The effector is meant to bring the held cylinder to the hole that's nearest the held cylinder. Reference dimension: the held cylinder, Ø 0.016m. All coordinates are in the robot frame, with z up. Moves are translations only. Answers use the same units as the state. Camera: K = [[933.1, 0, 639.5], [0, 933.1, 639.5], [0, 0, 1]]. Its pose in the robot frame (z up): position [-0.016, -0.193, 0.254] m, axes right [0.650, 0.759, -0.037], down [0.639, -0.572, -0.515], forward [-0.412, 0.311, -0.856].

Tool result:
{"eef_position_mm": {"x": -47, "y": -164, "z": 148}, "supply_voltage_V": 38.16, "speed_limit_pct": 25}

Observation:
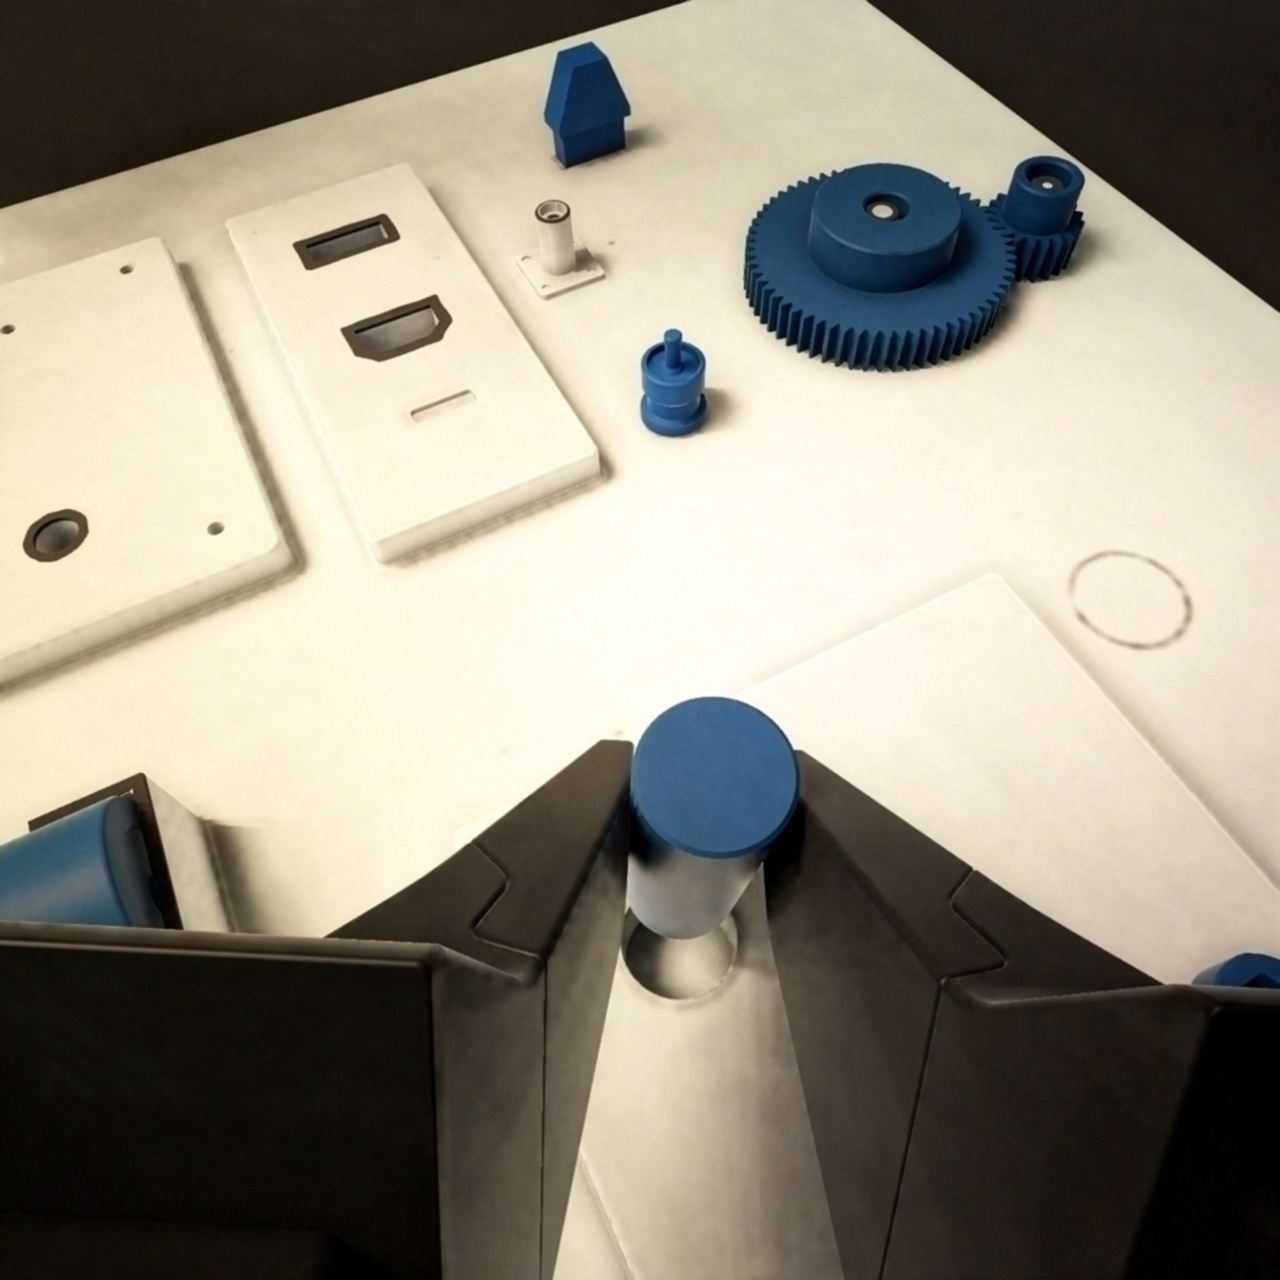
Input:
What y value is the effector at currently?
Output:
-164

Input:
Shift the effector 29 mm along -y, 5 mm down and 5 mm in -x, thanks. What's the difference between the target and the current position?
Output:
{"x": -5, "y": -29, "z": -5}
